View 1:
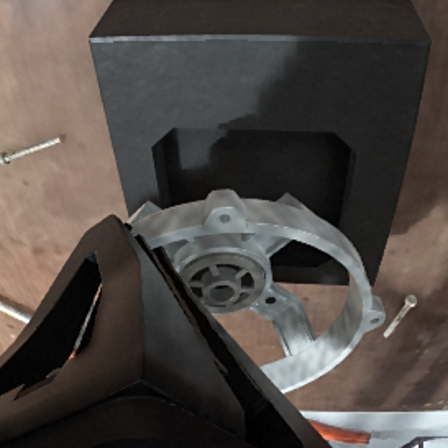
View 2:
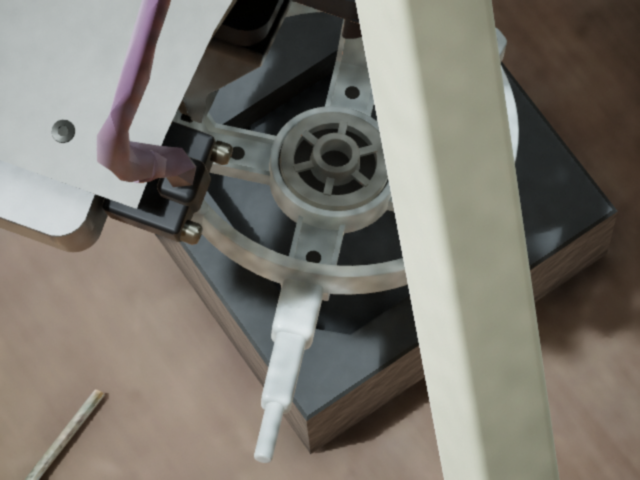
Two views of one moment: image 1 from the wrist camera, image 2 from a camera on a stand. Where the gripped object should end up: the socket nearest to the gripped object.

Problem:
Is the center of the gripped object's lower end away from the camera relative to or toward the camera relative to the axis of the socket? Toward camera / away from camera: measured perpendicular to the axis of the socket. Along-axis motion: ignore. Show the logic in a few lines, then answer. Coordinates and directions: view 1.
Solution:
View 1: leading end at [219, 264], socket at [253, 205]
View 2: leading end at [332, 178], socket at [356, 181]
Let g be the gap along the axis, d the offset away from view 1's camera, and s the offset to the right in view 1
s ≈ -9.0 mm
In view 1 it looks 20.4 mm out along the axis: 0.72 g + 0.7 d + 0.02 s = 20.4
In view 2 it looks 1.0 mm out along the axis: 0.34 g - 0.84 d + 0.43 s = 1.0
Solving: g = 24.6 mm, d = 4.1 mm
Answer: Away
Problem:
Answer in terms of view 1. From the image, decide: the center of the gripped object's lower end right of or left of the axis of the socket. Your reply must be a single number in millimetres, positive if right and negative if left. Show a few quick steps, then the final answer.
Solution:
Leading end at [219, 264], socket at [253, 205]
Gap along the axis ≈ 24.6 mm
Pushed straight in, it lands at [227, 211]
Its miss has a component of 24.8 px left
Scale that way ≈ 2.76 px/mm
Offset = 24.8 / 2.76 = 9.0 mm
Answer: -9.0
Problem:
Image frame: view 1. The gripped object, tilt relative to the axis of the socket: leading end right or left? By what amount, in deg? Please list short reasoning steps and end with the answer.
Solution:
Leading end at [219, 264]
20 mm back along its center line: [223, 311]
If it were straight, that would be at [211, 314]
The difference has a component of 11.2 px right
At about 3.26 px/mm, that's 11.2 / 3.26 = 3.4 mm
Its tail end leans asin(3.4 / 20) = 10° that way, so its leading end points left
Answer: Left, 10°
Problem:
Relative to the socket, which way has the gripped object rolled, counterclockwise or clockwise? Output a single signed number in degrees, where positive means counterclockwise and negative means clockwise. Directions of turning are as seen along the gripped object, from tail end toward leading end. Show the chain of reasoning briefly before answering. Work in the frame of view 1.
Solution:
Across its leading end, its midline runs from [131, 268] to [306, 258]
Matched to the socket, that would run from [131, 269] to [306, 256]
So it's rolled about 1° clockwise
Answer: -1
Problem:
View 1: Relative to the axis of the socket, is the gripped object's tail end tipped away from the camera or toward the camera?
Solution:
Toward
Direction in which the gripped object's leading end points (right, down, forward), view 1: [0.04, -0.56, 0.83]
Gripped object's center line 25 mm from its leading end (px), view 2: [340, 127]
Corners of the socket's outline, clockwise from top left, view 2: [179, 152], [387, 17], [535, 210], [323, 352]
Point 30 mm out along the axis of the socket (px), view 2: [354, 141]
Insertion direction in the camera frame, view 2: [0.03, 0.32, 0.95]
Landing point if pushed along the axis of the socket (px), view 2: [334, 210]
